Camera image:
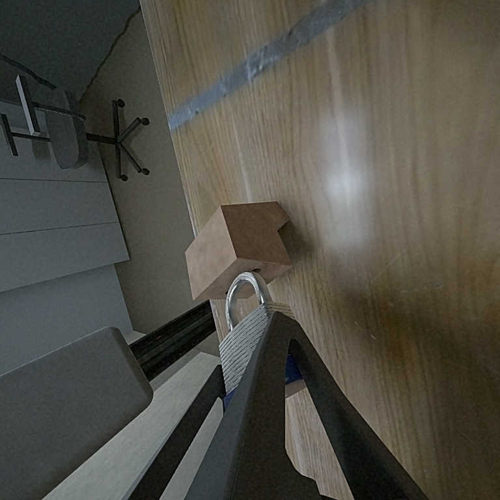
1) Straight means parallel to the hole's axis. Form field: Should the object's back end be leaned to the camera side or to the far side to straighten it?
The back end should be leaned 13° to the far side.

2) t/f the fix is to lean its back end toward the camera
false

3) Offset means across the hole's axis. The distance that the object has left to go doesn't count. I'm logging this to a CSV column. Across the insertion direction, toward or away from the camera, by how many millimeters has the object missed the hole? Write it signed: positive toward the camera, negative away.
15

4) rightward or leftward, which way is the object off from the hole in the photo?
leftward

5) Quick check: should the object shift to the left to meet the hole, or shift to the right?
It should shift to the right.

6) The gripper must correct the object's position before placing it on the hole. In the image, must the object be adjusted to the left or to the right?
To the right
